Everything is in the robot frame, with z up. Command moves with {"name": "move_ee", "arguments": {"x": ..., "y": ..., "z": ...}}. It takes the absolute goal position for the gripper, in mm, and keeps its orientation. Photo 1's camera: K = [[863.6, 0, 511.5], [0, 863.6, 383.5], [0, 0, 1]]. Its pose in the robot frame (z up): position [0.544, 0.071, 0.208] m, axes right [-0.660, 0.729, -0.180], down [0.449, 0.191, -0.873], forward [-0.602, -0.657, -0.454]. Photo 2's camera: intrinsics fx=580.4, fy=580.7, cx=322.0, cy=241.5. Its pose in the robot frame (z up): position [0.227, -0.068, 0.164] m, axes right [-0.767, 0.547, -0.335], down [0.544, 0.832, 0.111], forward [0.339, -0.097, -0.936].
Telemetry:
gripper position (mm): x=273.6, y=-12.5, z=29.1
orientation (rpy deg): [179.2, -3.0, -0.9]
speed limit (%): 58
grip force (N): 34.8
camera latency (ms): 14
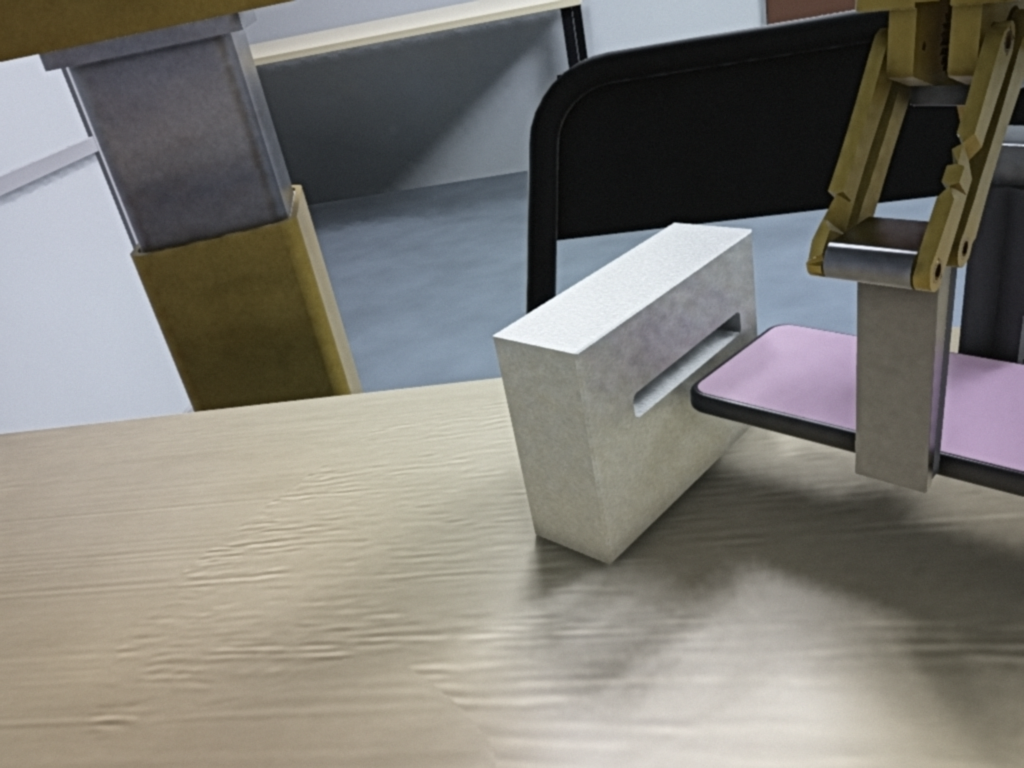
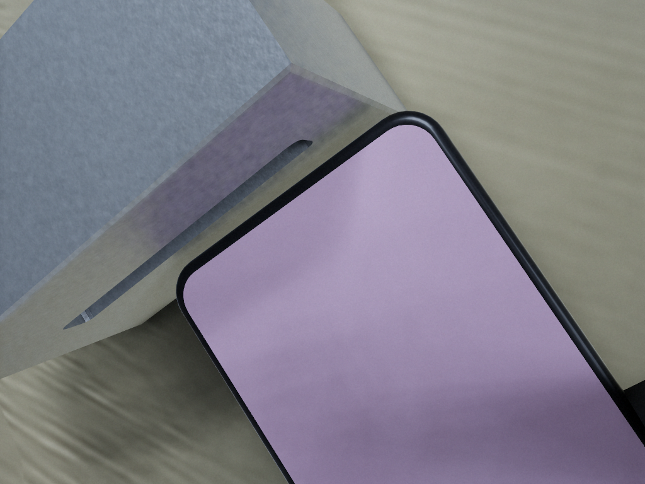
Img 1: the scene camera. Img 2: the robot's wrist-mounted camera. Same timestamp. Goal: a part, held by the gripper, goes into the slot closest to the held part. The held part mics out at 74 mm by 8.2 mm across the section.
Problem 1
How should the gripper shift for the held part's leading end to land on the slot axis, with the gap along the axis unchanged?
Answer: {"name": "move_ee", "arguments": {"x": 296.8, "y": -12.5, "z": 40.1}}
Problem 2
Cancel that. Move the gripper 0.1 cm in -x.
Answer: {"name": "move_ee", "arguments": {"x": 272.6, "y": -12.5, "z": 29.1}}
